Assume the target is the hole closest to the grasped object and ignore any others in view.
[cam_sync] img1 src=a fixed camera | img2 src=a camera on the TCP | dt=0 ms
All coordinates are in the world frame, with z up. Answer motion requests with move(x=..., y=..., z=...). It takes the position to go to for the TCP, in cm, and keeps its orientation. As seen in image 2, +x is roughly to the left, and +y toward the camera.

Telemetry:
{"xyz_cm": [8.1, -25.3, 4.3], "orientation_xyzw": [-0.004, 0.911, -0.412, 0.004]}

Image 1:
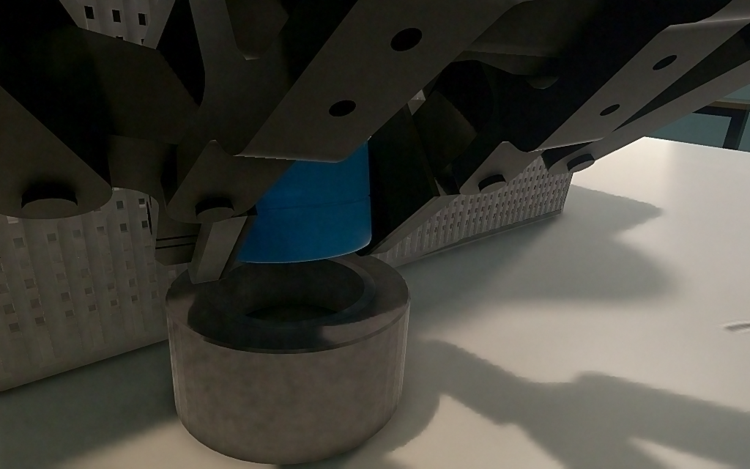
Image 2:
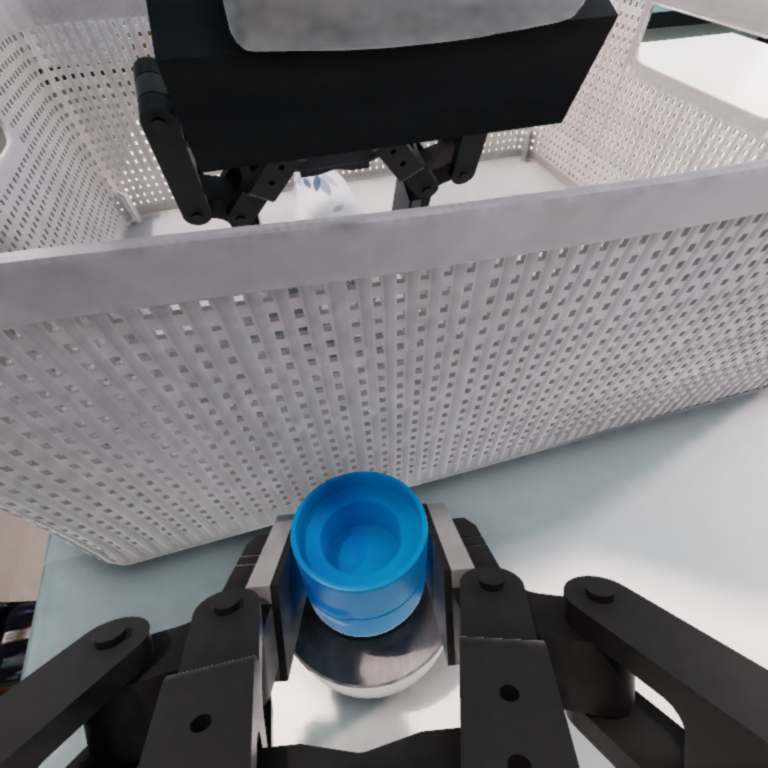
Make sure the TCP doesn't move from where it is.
move(x=8.1, y=-25.3, z=4.3)

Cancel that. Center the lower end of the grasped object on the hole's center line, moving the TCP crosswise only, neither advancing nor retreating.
move(x=8.2, y=-25.6, z=4.3)
